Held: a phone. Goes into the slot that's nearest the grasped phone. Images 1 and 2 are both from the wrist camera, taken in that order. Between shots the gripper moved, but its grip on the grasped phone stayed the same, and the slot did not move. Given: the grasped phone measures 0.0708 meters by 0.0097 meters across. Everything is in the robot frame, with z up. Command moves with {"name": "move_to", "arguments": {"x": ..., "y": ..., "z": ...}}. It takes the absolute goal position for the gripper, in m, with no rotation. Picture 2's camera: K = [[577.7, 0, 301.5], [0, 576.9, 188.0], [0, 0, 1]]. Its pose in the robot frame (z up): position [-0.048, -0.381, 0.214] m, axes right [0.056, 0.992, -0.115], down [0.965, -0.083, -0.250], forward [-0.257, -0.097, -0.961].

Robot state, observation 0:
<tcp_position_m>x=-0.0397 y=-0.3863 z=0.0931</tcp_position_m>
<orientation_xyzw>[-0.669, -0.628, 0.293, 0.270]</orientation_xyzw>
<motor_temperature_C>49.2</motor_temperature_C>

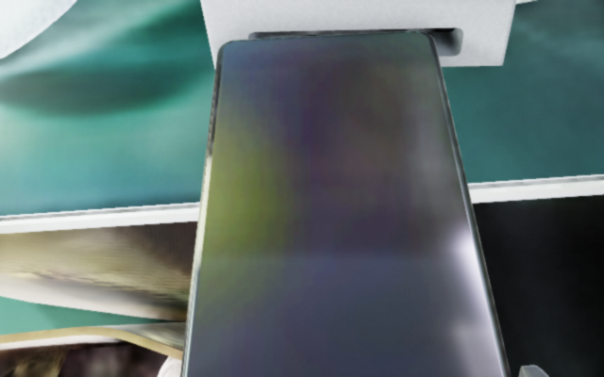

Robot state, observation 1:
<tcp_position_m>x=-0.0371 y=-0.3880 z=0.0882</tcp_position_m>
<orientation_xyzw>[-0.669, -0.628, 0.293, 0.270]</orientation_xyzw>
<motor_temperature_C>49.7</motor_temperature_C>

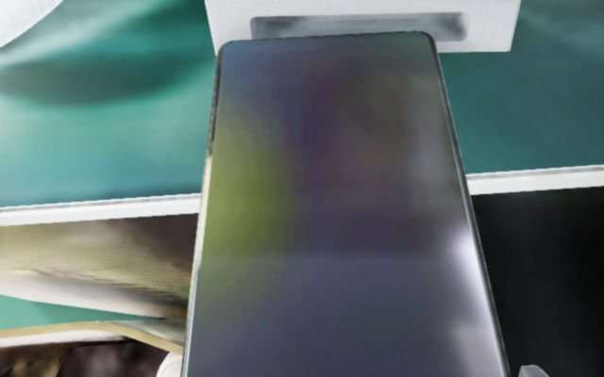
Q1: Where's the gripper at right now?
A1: x=-0.0371 y=-0.3880 z=0.0882
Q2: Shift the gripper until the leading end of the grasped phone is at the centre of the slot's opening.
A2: {"name": "move_to", "arguments": {"x": -0.0407, "y": -0.3768, "z": 0.0893}}
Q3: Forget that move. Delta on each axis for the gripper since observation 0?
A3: x=0.0026 y=-0.0017 z=-0.0049
